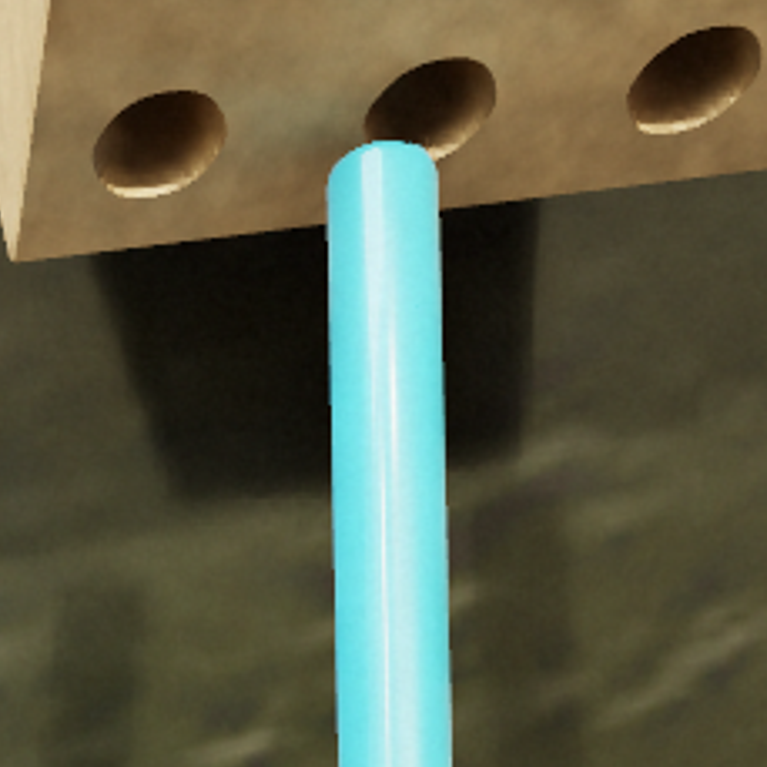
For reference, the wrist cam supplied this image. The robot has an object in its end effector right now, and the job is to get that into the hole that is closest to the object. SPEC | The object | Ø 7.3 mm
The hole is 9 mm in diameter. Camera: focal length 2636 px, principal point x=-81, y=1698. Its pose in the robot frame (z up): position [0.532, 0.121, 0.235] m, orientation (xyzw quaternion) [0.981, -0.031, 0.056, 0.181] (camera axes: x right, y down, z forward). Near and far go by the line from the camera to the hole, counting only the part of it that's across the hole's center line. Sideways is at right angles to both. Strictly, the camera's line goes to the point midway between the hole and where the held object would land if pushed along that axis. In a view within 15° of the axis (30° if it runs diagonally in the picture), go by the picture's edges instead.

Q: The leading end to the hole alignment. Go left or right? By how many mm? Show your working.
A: Leading end at x=382, y=167, hole at x=429, y=112
Gap along the axis ≈ 2.9 mm
Pushed straight in, it lands at x=372, y=130
Its miss has a component of 60.8 px left
Scale that way ≈ 16.02 px/mm
Offset = 60.8 / 16.02 = 3.8 mm
So: 3.8 mm right

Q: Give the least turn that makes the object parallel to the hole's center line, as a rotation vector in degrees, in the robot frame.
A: [-8, 5, 9]

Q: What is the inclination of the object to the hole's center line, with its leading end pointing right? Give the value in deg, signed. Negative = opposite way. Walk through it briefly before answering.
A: Leading end at x=382, y=167
30 mm back along its center line: x=391, y=606
If it were straight, that would be at x=486, y=568
The difference has a component of 102.5 px left
At about 16.14 px/mm, that's 102.5 / 16.14 = 6.4 mm
Its tail end leans asin(6.4 / 30) = 12° that way, so its leading end points right
So: 12

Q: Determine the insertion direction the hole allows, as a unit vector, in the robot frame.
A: [-0.09, 0.84, -0.53]

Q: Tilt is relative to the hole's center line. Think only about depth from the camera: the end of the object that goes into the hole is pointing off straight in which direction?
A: Toward the camera

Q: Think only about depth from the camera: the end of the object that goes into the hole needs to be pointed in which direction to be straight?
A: Away from the camera

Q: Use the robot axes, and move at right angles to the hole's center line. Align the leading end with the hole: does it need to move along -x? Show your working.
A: Move right ≈ 3.8 mm, along [0.90, 0.30, 0.32]
Move farther from the camera ≈ 0.7 mm, along [0.43, -0.45, -0.79]
x: 3.8 × 0.9 + 0.7 × 0.43 = 3.7 mm
So: no

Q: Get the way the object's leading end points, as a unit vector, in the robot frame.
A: [0.08, 0.91, -0.41]

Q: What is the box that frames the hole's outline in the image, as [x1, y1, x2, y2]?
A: [363, 57, 496, 164]

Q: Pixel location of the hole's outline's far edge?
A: x=440, y=157

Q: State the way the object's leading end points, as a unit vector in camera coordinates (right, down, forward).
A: [-0.01, -1.00, 0.07]

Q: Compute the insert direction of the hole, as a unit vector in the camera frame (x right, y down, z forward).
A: [-0.19, -0.96, 0.18]
